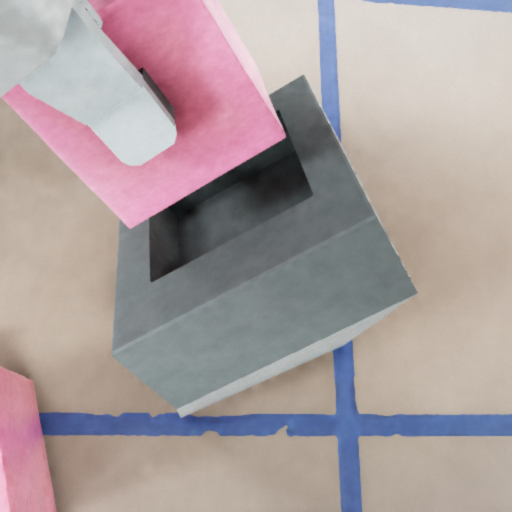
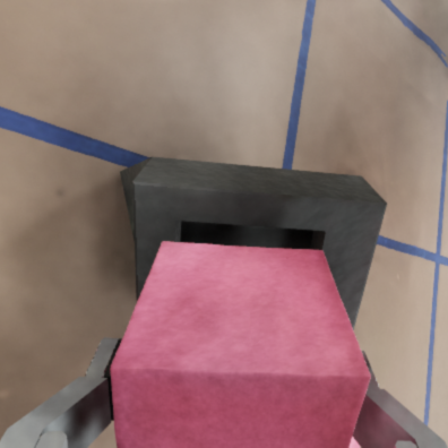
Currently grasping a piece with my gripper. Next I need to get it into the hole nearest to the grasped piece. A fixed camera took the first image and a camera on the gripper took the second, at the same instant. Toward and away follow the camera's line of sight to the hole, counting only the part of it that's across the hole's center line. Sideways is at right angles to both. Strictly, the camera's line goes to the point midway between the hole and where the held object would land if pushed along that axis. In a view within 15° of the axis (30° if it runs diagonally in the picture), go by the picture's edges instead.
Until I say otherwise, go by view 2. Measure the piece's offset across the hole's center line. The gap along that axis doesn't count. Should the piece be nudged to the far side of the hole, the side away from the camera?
Yes
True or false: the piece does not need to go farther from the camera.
False
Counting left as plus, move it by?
-2.9 mm
